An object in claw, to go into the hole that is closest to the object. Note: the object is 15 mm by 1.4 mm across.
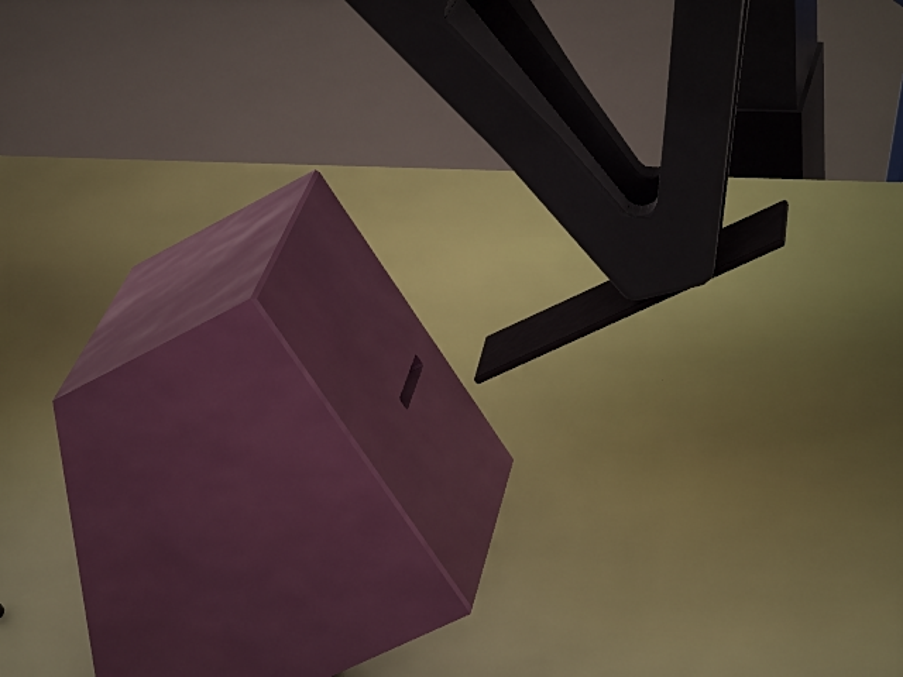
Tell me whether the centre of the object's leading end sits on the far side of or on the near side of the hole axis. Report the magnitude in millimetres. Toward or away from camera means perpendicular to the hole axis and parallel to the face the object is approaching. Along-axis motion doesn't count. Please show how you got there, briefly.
Leading end at (480, 360), hole at (411, 381)
Gap along the axis ≈ 8.6 mm
Pushed straight in, it lands at (438, 381)
Its miss has a component of 24.7 px to the far side
Scale that way ≈ 2.27 px/mm
Offset = 24.7 / 2.27 = 10.9 mm
=> far side, 10.9 mm
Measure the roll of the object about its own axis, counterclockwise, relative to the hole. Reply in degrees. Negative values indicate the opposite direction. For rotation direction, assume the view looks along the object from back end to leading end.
2
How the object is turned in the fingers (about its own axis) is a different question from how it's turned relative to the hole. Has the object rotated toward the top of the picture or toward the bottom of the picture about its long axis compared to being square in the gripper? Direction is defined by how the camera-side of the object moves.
down
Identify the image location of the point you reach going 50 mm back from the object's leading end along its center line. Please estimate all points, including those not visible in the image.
(742, 241)
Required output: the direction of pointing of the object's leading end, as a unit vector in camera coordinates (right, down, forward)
[-0.85, 0.39, 0.36]
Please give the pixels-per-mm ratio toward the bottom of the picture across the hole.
6.0
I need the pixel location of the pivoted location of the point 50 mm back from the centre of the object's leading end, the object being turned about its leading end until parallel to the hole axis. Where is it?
(738, 234)
